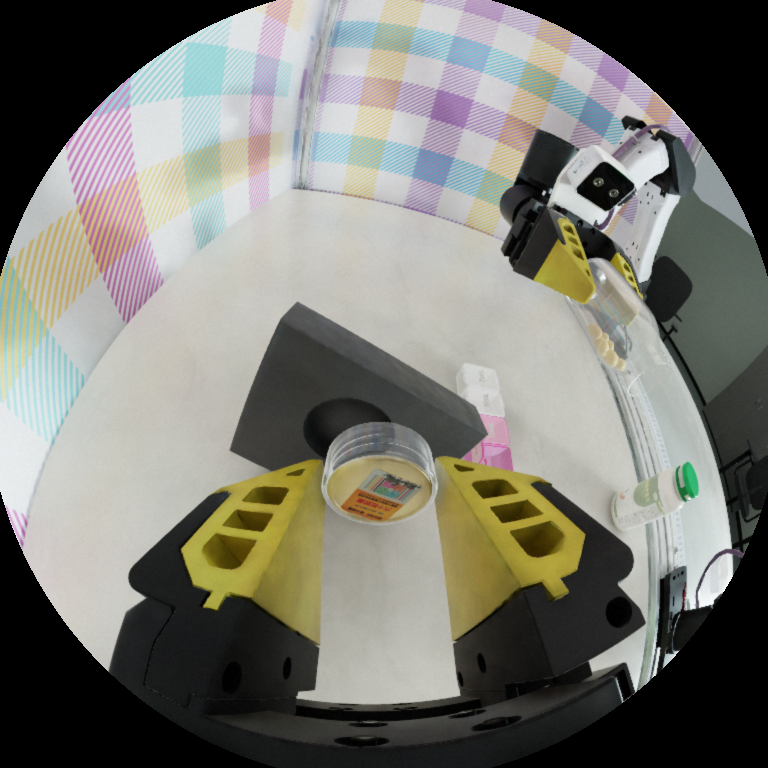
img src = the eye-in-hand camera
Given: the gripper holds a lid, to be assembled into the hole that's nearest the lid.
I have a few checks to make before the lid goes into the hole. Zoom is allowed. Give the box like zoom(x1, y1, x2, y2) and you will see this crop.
zoom(310, 310, 560, 560)
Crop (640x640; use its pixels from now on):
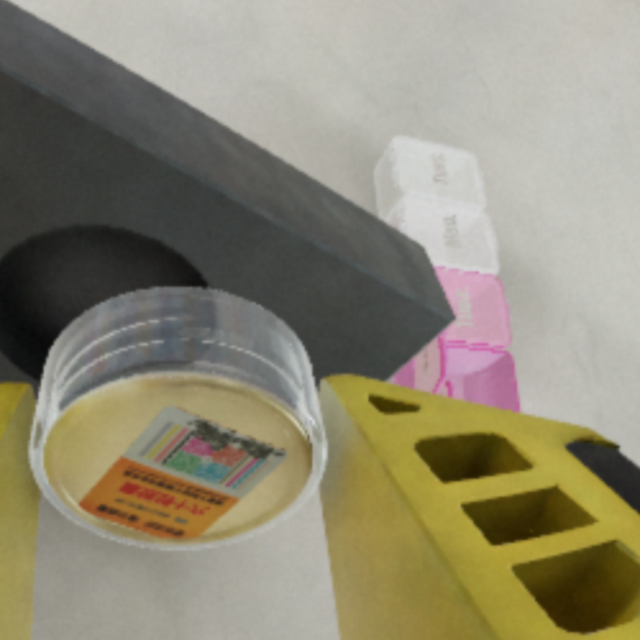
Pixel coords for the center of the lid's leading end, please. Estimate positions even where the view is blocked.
(177, 393)
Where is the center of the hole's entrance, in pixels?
(98, 321)
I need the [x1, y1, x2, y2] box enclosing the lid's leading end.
[43, 285, 311, 476]
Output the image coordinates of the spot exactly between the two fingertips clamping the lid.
(175, 406)
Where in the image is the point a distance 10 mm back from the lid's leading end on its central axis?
(178, 445)
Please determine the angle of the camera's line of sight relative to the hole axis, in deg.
44
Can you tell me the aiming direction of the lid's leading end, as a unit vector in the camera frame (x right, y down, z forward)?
[-0.02, -0.47, 0.88]
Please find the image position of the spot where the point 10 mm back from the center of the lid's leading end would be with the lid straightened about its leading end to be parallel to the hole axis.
(178, 448)
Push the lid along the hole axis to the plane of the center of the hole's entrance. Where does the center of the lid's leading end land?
(177, 307)
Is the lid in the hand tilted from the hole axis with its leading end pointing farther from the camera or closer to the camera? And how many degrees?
4° farther
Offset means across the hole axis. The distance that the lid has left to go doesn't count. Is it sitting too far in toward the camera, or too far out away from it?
Too far in toward the camera
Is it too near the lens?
Yes
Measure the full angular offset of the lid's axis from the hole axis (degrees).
4
